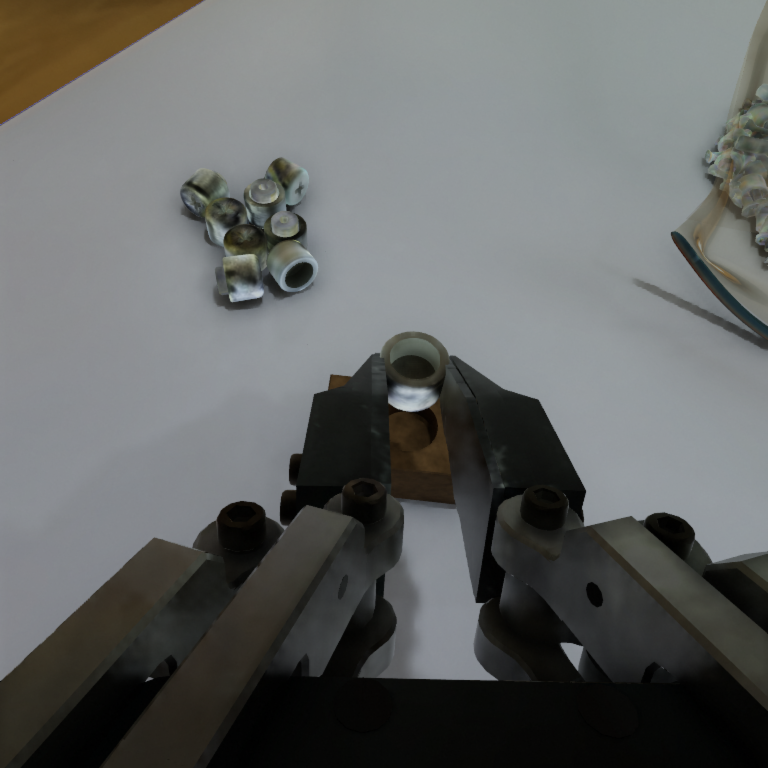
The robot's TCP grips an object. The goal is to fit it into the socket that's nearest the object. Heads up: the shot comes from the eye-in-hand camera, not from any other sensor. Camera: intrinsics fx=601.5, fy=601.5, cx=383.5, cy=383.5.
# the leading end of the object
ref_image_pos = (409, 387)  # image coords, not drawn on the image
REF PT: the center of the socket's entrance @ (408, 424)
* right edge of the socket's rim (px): (437, 430)
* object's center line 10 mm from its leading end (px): (414, 362)
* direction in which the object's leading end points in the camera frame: [-0.06, 0.54, 0.84]
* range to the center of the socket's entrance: 16.3 cm
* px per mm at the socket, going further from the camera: 3.2
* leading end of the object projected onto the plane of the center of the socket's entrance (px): (399, 440)
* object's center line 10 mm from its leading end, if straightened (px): (414, 363)
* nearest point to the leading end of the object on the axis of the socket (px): (420, 370)

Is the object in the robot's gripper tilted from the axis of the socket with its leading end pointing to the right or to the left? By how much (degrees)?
1 degree right

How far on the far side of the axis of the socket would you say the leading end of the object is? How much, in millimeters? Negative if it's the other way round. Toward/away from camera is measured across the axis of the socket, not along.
-5.3

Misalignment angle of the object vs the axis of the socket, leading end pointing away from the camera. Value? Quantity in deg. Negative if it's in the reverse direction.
-1

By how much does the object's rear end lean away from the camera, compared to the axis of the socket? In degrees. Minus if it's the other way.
1

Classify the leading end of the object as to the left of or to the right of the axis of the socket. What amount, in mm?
1.5 mm left
